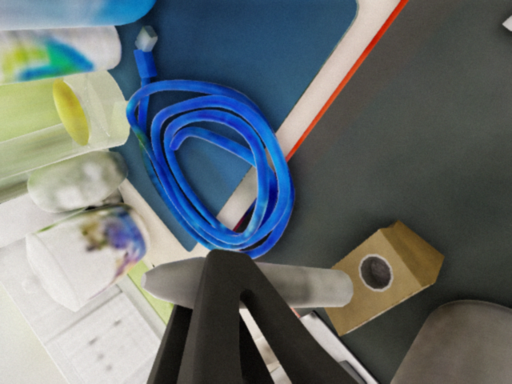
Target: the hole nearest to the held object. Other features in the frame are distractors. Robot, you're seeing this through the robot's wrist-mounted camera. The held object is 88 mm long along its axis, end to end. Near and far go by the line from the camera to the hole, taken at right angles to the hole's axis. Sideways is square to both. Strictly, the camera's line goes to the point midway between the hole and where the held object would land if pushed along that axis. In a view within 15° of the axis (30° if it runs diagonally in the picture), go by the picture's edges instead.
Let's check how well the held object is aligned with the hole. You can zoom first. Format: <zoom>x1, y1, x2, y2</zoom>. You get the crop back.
<zoom>270, 184, 470, 384</zoom>
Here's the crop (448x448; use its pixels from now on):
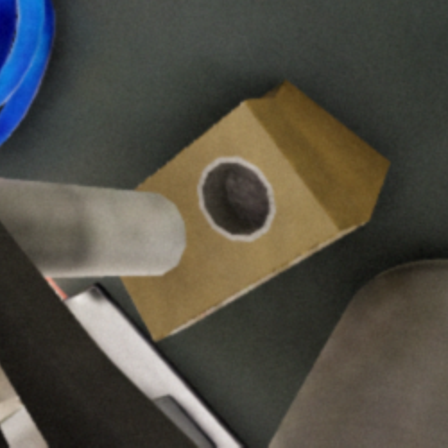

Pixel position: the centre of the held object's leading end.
(158, 233)

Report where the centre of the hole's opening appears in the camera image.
(234, 198)

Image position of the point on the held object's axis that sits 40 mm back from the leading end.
(8, 227)

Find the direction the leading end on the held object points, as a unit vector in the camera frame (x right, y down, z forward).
[0.77, 0.21, 0.60]

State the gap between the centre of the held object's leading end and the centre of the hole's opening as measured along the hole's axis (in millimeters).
29 mm

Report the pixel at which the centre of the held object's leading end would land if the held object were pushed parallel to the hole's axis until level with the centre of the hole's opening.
(235, 212)

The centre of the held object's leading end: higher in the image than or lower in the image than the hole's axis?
Lower

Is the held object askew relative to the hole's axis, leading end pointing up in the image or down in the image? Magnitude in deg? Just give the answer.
Down, 9.9°

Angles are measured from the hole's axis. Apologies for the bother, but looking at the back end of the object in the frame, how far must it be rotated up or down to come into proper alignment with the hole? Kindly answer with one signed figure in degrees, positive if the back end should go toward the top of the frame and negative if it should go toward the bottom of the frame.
-9.9°

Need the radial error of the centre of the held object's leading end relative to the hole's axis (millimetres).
3 mm
